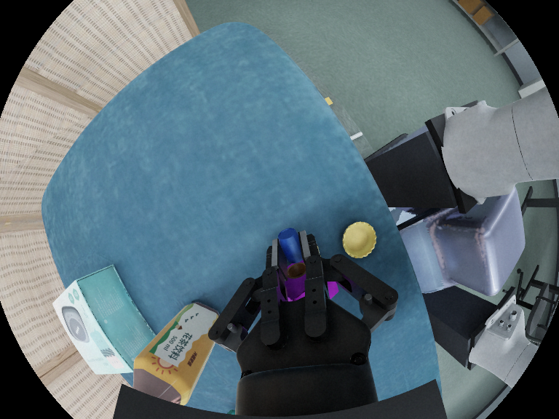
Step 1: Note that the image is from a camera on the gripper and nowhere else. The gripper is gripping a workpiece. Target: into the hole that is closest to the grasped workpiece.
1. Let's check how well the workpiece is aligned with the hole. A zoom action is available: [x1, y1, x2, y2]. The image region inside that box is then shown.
[250, 210, 350, 310]
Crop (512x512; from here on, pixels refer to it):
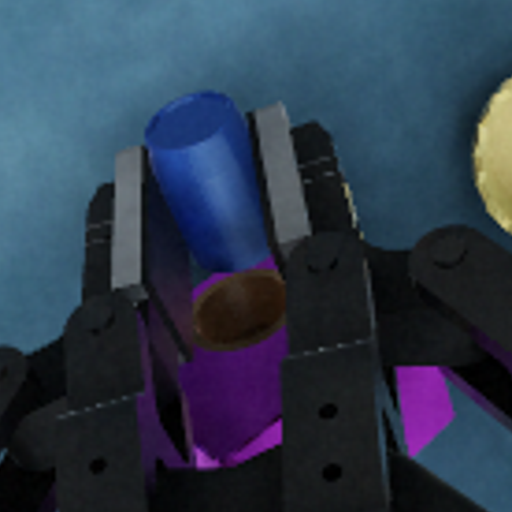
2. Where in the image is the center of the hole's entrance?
[241, 308]
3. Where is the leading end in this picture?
[239, 238]
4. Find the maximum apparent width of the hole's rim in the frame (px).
99
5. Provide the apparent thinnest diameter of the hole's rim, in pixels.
59
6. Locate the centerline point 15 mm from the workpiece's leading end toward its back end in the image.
[214, 179]
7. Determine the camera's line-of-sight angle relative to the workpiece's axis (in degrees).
51.1
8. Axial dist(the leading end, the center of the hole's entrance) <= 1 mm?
No
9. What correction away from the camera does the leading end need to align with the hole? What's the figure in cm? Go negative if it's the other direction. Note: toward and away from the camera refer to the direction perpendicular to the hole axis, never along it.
0.41
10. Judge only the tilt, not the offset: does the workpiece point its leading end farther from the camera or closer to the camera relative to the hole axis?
Farther
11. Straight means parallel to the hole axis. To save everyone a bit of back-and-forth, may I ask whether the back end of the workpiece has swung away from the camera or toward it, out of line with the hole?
Toward
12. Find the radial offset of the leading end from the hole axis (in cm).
0.65
